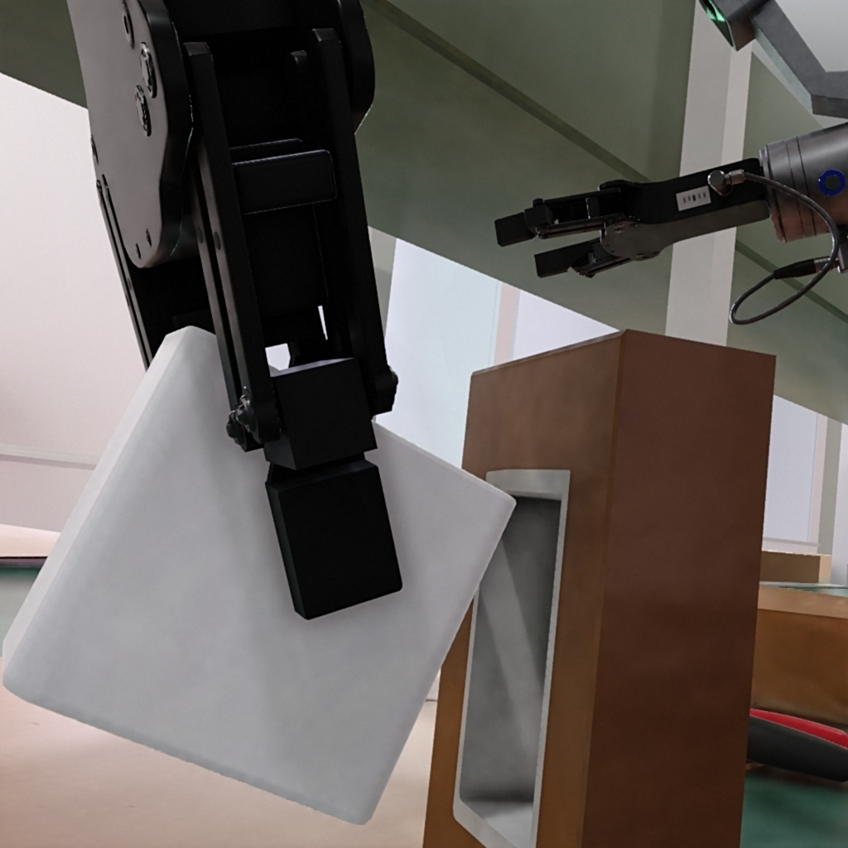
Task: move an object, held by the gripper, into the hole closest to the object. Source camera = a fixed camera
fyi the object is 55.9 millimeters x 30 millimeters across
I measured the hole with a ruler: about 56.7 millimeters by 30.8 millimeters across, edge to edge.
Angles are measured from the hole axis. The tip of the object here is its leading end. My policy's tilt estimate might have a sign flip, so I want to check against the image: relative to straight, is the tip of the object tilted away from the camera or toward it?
The tip is tilted away from the camera.

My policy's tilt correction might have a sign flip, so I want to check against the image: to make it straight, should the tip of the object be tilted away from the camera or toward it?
The tip should be tilted toward the camera.

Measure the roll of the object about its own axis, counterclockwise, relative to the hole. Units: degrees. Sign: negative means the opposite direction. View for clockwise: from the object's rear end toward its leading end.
-3

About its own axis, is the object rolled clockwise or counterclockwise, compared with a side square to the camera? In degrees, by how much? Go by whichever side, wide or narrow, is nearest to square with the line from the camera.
3° clockwise

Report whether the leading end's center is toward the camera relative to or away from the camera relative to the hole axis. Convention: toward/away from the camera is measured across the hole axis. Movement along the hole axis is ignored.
Away

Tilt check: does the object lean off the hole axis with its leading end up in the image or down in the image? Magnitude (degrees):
18° down

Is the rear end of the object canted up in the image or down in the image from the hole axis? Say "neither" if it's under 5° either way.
Up

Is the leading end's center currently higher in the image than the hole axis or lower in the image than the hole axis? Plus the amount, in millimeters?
1.0 mm higher

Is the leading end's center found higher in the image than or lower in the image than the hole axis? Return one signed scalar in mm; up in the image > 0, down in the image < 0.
1.0

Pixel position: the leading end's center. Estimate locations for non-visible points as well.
(417,644)

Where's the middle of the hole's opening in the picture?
(506,655)

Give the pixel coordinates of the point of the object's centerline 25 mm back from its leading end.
(289,585)

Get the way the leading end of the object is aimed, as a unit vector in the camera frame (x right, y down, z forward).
[0.82, 0.45, 0.35]

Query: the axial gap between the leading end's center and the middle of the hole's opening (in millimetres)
15.3

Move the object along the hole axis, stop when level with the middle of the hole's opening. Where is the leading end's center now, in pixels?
(501,649)
